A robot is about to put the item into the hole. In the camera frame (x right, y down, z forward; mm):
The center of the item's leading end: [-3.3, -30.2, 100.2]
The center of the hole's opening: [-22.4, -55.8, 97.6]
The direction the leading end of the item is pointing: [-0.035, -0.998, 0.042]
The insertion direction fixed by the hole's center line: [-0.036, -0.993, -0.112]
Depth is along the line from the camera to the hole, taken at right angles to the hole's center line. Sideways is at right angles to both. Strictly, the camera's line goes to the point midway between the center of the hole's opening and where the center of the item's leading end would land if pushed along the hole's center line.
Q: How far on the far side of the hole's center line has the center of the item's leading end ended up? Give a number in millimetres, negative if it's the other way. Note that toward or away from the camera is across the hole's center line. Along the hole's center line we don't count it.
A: -2.3
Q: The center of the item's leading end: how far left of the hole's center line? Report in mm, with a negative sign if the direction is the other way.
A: -18.0
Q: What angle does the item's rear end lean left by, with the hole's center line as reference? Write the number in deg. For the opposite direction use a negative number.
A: 1.0
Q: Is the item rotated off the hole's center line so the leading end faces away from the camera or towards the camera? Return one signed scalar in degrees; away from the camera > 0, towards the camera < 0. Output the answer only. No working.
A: 8.8
